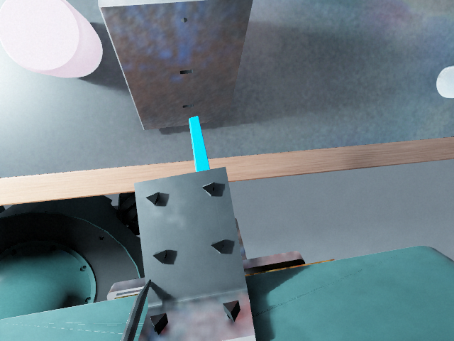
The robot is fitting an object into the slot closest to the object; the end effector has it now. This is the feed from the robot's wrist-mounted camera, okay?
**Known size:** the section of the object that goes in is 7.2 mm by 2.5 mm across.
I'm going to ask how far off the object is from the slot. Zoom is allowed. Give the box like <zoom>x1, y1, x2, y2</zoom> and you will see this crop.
<zoom>130, 60, 250, 180</zoom>
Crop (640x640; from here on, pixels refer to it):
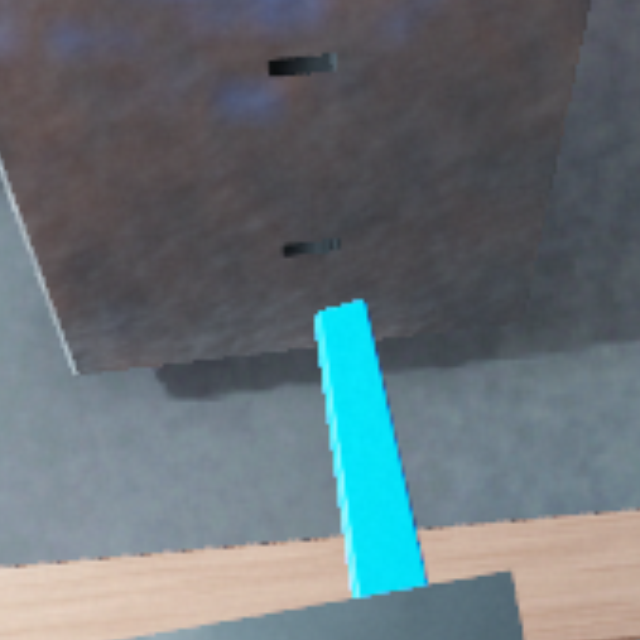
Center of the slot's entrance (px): (303, 65)
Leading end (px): (340, 305)
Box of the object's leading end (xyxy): [313, 299, 366, 310]
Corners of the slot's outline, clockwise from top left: (267, 60), (337, 53), (338, 71), (268, 77)
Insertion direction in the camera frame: [-0.17, -0.94, 0.28]
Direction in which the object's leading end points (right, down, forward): [-0.19, -0.97, 0.18]
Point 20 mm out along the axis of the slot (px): (327, 215)
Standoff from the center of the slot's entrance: 29.7 mm
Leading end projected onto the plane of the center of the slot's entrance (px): (304, 83)
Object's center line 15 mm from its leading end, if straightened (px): (359, 424)
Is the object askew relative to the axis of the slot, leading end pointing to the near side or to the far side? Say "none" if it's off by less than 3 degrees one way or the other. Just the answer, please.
Near side
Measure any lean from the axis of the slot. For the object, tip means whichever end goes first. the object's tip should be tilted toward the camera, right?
no
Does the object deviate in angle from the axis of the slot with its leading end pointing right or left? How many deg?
1 degree left
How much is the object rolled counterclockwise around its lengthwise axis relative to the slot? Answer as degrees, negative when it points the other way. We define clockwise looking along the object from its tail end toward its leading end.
-9
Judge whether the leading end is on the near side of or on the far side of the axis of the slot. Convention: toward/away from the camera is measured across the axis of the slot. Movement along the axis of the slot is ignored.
Far side
